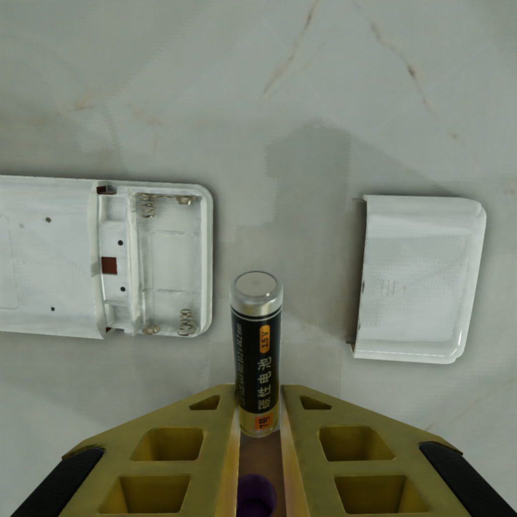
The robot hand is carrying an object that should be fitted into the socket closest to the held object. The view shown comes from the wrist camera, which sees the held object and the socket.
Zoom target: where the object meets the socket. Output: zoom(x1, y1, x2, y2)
zoom(130, 257, 390, 517)
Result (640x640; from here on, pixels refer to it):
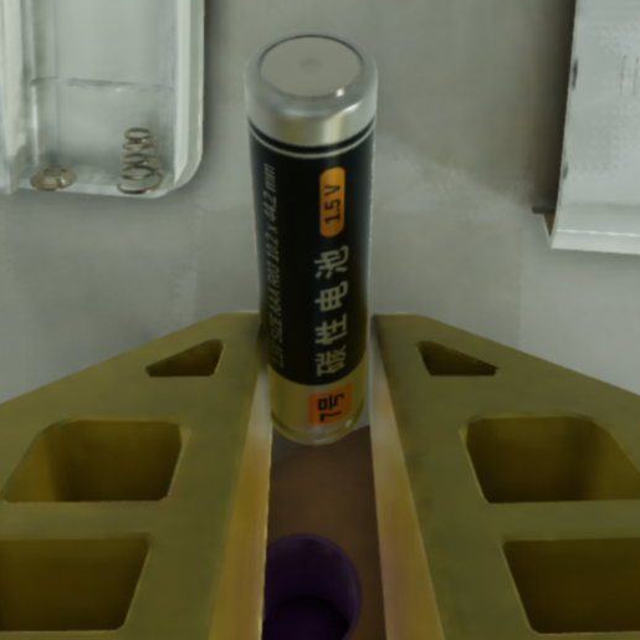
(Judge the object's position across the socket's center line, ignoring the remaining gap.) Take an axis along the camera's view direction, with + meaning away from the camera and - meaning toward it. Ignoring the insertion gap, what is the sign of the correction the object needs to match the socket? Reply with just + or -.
-
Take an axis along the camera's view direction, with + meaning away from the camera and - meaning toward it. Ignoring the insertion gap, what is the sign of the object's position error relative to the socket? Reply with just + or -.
+
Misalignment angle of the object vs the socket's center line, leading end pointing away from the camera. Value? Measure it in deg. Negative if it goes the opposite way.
-0.9
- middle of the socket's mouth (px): (302, 595)
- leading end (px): (315, 407)
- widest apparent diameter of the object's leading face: 96 px
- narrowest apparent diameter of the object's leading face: 89 px
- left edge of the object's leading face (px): (266, 409)
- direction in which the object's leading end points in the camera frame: [0.01, 0.83, 0.56]
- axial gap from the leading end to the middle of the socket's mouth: 24.6 mm
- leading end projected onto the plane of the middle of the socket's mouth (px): (318, 524)
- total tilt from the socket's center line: 1.1°
